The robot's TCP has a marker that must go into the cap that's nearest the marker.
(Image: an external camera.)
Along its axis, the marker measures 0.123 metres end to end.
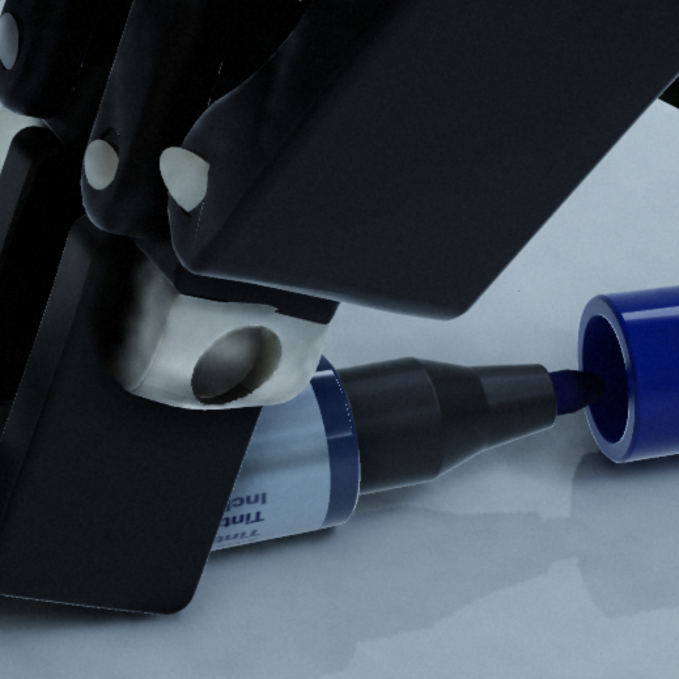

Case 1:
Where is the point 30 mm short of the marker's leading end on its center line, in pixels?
[336, 434]
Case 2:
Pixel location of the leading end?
[604, 384]
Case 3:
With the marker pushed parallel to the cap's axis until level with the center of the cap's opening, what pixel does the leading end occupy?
[605, 384]
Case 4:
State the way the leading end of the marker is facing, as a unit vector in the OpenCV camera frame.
[0.89, -0.16, 0.44]
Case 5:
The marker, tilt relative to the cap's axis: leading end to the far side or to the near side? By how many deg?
far side, 4°
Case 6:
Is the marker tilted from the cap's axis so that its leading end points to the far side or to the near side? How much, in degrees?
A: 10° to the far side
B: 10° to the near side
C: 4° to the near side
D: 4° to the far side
D
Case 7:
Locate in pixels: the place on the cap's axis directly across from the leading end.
[604, 379]
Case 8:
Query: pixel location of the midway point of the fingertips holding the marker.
[46, 538]
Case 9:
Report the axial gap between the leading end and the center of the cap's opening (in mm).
0.1 mm
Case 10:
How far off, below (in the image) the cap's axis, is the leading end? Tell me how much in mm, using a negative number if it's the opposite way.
0.6
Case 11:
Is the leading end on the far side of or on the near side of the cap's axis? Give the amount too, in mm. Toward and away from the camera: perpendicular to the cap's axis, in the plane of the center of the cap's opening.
far side, 0.2 mm
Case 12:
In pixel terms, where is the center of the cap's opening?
[605, 379]
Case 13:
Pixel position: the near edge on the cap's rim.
[627, 376]
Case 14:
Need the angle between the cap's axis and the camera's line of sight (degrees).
71°
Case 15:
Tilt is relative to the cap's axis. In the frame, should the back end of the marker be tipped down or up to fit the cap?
up
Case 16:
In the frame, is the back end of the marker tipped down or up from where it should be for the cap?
down
